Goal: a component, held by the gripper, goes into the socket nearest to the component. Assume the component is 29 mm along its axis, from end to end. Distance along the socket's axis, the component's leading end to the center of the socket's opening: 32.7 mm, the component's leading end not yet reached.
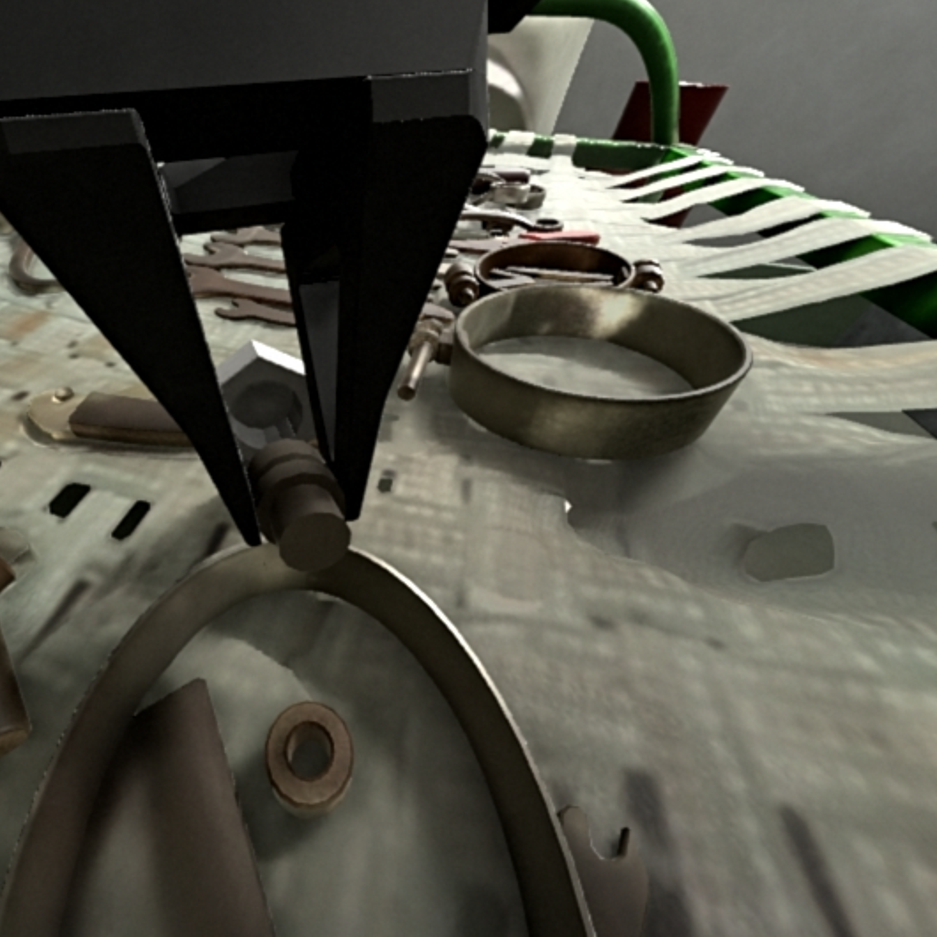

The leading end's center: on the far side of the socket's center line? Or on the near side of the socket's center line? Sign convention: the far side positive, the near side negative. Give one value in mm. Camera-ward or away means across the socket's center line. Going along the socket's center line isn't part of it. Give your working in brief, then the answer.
Leading end at [286, 475], socket at [267, 416]
Gap along the axis ≈ 32.7 mm
Pushed straight in, it lands at [269, 427]
Its miss has a component of 11.5 px to the far side
Scale that way ≈ 2.76 px/mm
Offset = 11.5 / 2.76 = 4.2 mm
Answer: 4.2
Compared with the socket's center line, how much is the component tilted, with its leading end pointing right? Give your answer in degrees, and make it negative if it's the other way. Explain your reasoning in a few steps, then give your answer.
Leading end at [286, 475]
20 mm back along its center line: [303, 518]
If it were straight, that would be at [301, 518]
The difference has a component of 1.7 px right
At about 4.39 px/mm, that's 1.7 / 4.39 = 0.4 mm
Its back end leans asin(0.4 / 20) = 1° that way, so its leading end points left
Answer: -1
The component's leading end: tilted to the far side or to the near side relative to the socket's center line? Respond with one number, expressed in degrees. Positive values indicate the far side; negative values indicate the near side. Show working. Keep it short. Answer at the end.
Leading end at [286, 475]
20 mm back along its center line: [303, 518]
If it were straight, that would be at [301, 518]
The difference has a component of 0.8 px to the far side
At about 3.48 px/mm, that's 0.8 / 3.48 = 0.2 mm
Its back end leans asin(0.2 / 20) = 1° that way, so its leading end points to the near side
Answer: -1
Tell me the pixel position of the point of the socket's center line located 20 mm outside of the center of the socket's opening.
[276, 441]
